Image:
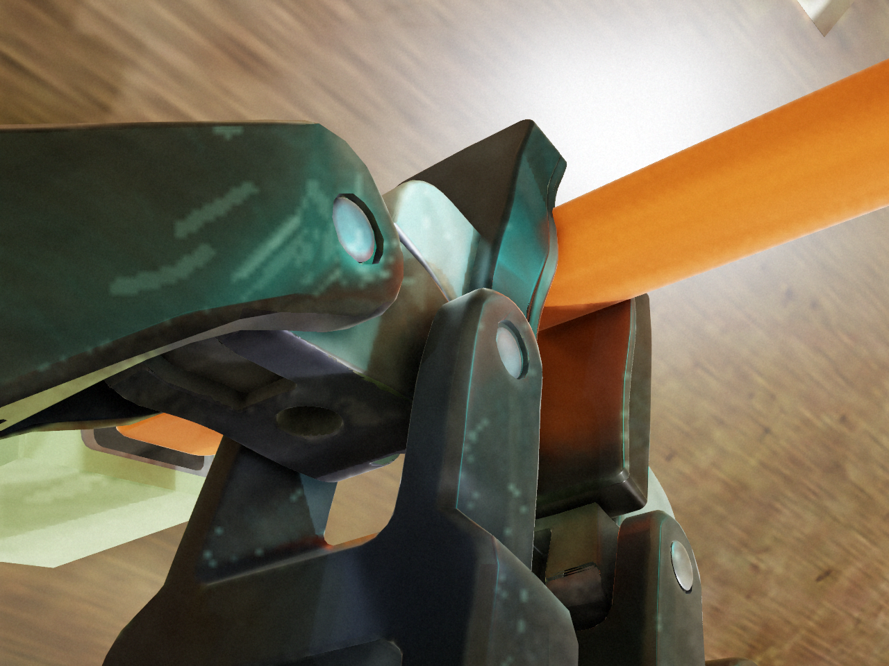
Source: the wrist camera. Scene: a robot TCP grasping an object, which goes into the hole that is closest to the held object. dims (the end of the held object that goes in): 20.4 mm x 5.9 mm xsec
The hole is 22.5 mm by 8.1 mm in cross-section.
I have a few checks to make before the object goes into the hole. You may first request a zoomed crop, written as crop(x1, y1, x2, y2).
crop(70, 340, 270, 540)
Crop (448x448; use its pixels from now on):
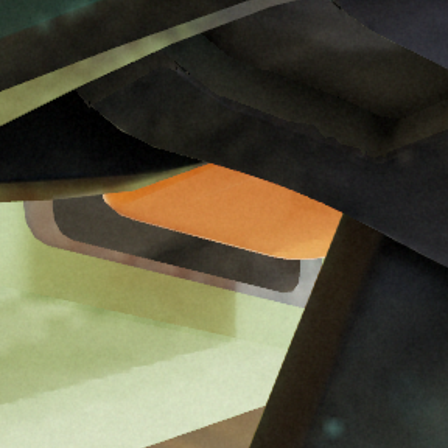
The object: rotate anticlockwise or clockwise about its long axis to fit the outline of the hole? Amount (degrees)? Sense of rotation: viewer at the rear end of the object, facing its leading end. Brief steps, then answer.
Across its leading end, its midline runs from (197, 244) to (201, 166)
Matched to the hole, that would run from (197, 244) to (200, 166)
So it's rolled about 1° clockwise
=> 1° anticlockwise
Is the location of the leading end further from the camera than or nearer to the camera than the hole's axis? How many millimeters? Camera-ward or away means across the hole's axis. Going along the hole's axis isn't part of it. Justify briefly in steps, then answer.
Leading end at (199, 205), hole at (184, 214)
Gap along the axis ≈ 1.6 mm
Pushed straight in, it lands at (183, 211)
Its miss has a component of 0.5 px further from the camera
Scale that way ≈ 10.25 px/mm
Offset = 0.5 / 10.25 = 0.0 mm
=> 0.0 mm
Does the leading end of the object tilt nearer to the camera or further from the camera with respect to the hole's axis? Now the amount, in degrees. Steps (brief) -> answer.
Leading end at (199, 205)
10 mm back along its center line: (293, 166)
If it were straight, that would be at (299, 163)
The difference has a component of 7.0 px nearer to the camera
At about 9.85 px/mm, that's 7.0 / 9.85 = 0.7 mm
Its rear end leans asin(0.7 / 10) = 4° that way, so its leading end points further from the camera
=> 4° further
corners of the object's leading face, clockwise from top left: (92, 134), (299, 195), (297, 270), (86, 215)
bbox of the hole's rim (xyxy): [51, 123, 300, 297]
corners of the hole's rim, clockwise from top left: (55, 123), (298, 197), (300, 297), (51, 234)
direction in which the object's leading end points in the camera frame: [-0.81, 0.32, 0.49]
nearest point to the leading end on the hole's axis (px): (199, 208)
